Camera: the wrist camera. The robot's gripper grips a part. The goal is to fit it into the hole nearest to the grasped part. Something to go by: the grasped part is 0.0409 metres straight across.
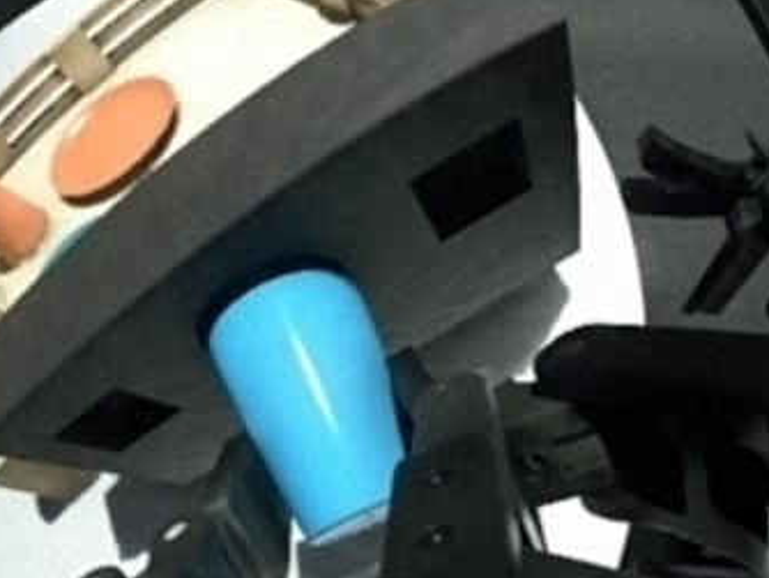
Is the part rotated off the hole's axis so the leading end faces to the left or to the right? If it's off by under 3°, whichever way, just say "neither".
neither

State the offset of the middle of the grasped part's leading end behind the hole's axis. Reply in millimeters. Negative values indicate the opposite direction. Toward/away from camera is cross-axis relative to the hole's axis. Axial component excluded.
2.2
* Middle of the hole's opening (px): x=275, y=312
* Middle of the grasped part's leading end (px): x=285, y=323
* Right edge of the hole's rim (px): x=351, y=279
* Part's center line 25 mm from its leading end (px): x=323, y=407
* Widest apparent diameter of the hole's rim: 165 px
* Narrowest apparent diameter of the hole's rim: 90 px
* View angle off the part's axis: 60°
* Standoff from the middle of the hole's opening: 2.9 mm
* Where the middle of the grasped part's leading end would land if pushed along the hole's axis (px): x=281, y=314
